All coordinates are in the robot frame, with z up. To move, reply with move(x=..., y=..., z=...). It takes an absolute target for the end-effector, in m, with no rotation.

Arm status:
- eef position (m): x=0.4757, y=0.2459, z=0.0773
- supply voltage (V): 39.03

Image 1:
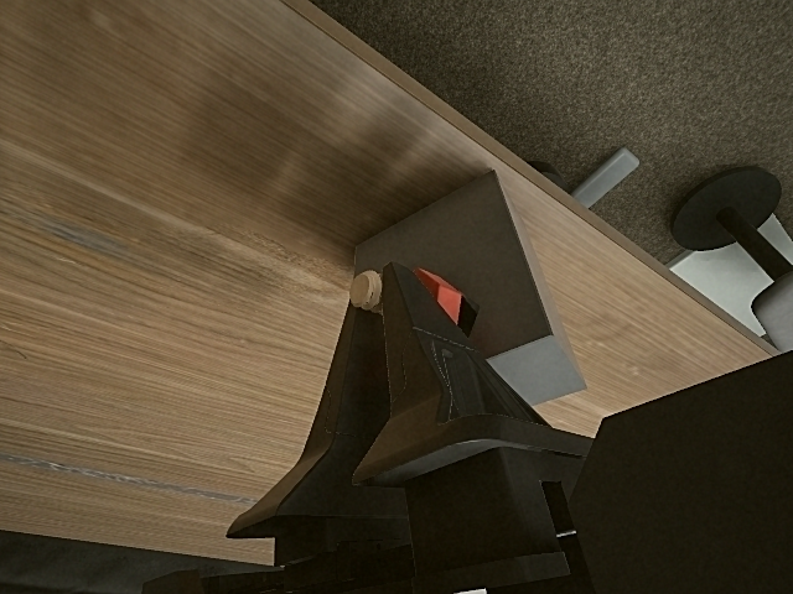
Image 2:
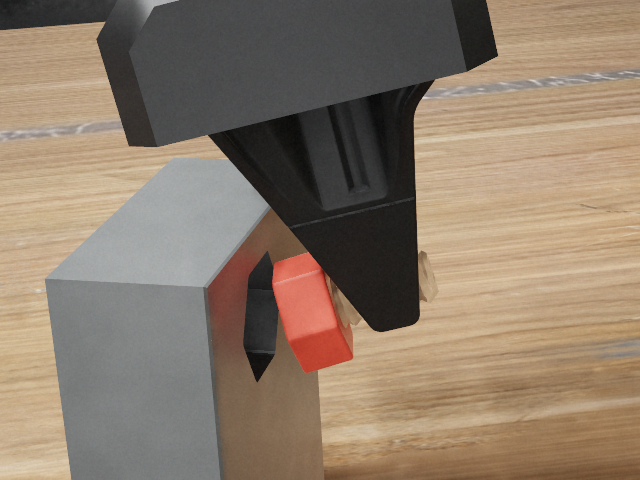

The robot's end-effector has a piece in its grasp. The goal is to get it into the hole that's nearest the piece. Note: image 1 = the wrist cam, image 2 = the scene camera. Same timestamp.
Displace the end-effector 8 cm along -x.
move(x=0.3957, y=0.2459, z=0.0773)
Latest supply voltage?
39.03 V
